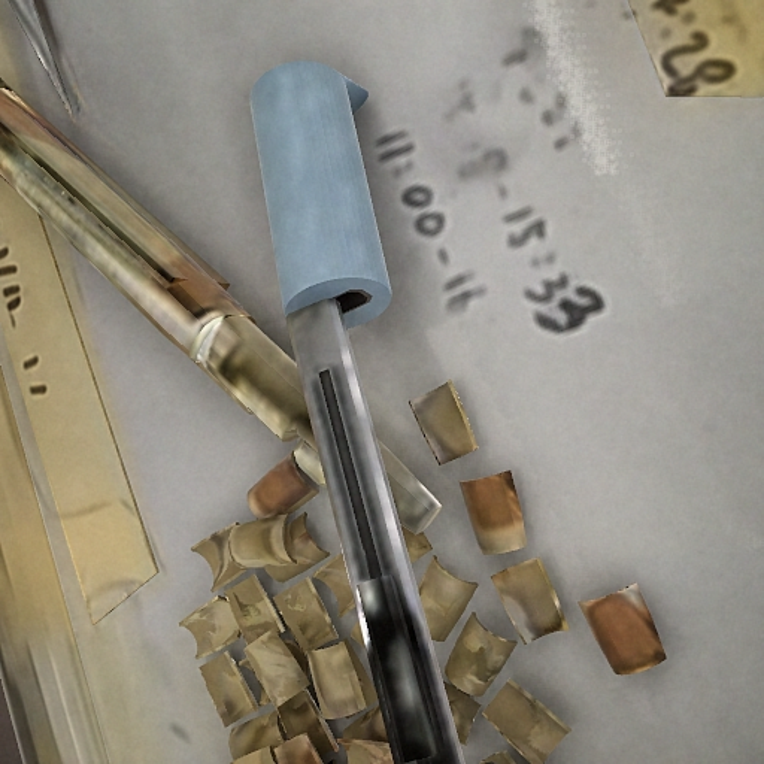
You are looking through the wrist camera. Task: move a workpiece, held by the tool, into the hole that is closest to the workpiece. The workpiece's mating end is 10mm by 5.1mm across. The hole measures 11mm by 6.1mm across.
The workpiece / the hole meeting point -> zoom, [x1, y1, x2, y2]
[210, 270, 420, 480]
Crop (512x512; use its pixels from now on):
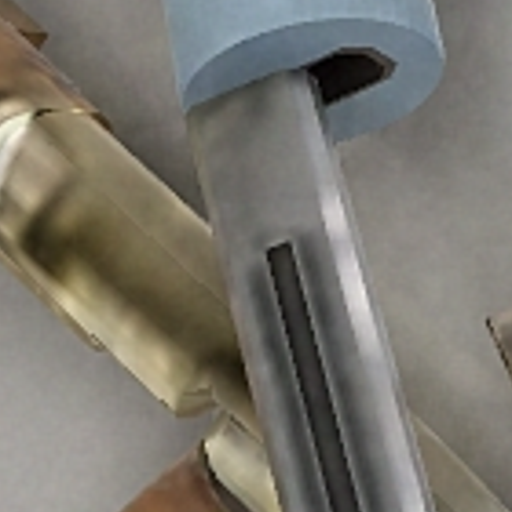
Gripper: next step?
Swing the workpiece's rear end 4° to the left, pivoting on its leading end. Twist it 11° anticlockwise, as seen from its rear end. Shift the workpiece 4.8 mm to the right and 1.4 mm further from the camera. Then push it straight in.
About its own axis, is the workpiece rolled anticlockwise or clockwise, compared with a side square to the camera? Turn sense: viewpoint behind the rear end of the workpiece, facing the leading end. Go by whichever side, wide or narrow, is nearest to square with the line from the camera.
anticlockwise
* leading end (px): (250, 98)
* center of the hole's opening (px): (313, 87)
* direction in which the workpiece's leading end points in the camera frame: [-0.25, -0.90, 0.36]
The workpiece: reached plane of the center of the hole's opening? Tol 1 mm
yes
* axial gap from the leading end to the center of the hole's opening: 0.8 mm
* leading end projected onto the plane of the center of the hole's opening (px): (249, 89)
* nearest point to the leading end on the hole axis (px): (315, 96)
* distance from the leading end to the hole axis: 5.0 mm
